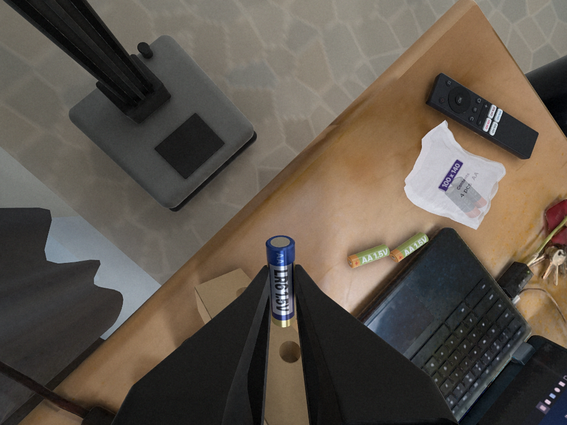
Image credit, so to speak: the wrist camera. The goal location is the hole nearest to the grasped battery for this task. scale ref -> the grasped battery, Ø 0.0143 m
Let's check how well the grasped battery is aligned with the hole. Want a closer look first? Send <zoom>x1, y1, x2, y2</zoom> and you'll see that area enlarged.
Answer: <zoom>200, 195, 430, 425</zoom>
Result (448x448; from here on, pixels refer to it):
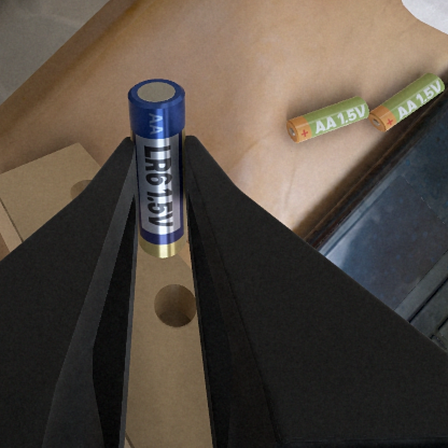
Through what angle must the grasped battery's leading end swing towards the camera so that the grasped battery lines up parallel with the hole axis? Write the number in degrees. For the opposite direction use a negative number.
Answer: -1
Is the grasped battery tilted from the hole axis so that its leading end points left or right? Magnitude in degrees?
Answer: Right, 4 degrees
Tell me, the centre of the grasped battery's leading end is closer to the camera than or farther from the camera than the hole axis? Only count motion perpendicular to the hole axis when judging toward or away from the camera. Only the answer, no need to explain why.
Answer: Closer
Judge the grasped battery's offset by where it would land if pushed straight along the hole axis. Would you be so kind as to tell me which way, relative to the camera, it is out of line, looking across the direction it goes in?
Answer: Toward the camera
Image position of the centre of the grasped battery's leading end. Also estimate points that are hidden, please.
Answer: [162, 239]
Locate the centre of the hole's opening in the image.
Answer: [175, 304]
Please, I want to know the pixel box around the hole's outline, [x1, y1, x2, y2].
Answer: [153, 284, 196, 327]
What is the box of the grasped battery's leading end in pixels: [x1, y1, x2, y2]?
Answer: [138, 220, 187, 260]
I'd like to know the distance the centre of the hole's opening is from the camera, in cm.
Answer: 17.5 cm
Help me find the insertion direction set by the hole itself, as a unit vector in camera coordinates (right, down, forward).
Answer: [-0.03, 0.91, 0.41]
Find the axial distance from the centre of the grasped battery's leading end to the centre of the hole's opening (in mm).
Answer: 41.1 mm
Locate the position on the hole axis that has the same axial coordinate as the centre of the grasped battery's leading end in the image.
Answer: [181, 219]
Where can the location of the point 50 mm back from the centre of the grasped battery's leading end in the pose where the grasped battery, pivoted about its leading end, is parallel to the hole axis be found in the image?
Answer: [169, 95]
